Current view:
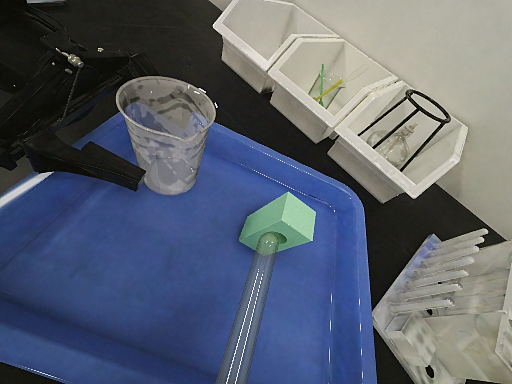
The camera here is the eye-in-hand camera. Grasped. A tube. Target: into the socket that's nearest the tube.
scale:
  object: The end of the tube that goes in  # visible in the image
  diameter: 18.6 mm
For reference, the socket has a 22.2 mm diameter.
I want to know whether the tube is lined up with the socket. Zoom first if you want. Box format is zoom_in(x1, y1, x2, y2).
zoom_in(200, 190, 310, 300)
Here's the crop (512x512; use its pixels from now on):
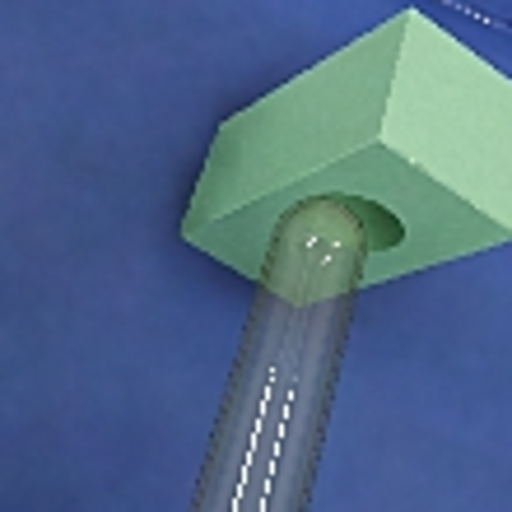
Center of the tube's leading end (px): (329, 204)
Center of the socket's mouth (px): (351, 222)
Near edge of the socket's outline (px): (359, 196)
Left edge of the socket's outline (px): (300, 207)
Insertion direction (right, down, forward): [0.28, -0.73, 0.63]
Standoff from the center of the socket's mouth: 1.1 mm
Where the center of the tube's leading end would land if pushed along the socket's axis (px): (331, 199)
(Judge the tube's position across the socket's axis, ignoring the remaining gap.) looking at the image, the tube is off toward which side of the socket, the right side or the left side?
the left side
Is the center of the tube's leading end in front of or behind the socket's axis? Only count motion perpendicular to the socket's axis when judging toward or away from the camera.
In front
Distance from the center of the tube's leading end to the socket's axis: 8.5 mm
